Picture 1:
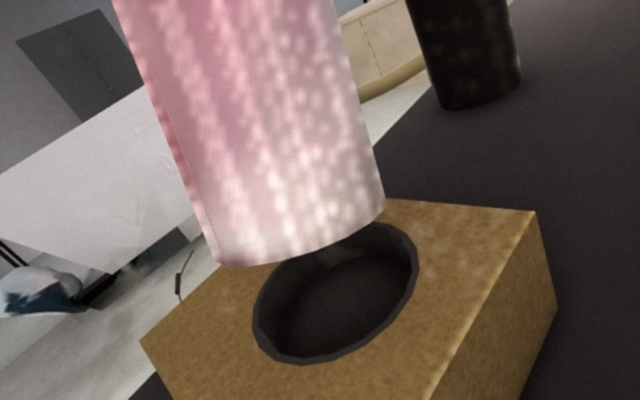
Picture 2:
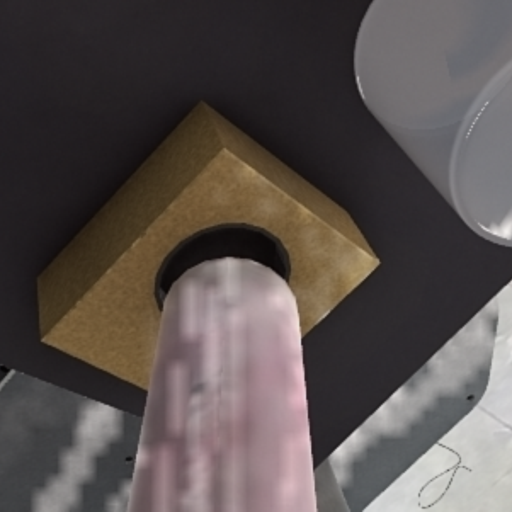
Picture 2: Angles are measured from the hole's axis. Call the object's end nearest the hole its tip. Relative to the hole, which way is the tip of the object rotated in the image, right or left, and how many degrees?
Right, 12 degrees
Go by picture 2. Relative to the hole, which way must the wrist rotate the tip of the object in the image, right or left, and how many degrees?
Left, 12 degrees
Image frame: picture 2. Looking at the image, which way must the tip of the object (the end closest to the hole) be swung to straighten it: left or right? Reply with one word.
left
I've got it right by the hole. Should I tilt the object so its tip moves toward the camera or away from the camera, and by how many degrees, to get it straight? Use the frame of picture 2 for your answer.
Tip toward the camera, 12°
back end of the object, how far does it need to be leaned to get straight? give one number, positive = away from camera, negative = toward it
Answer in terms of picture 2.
+12°
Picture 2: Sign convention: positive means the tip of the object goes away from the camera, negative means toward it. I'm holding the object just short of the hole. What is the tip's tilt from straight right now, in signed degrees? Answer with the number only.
12
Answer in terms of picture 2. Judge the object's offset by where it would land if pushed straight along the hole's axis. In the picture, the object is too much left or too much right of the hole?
Too much left
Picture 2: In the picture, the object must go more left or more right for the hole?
More right
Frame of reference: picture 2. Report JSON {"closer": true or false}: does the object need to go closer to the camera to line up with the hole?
{"closer": false}
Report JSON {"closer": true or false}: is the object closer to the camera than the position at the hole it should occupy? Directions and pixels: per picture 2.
{"closer": true}
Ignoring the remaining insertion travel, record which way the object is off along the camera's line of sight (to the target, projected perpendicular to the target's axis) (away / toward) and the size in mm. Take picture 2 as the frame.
Toward, 0.9 mm
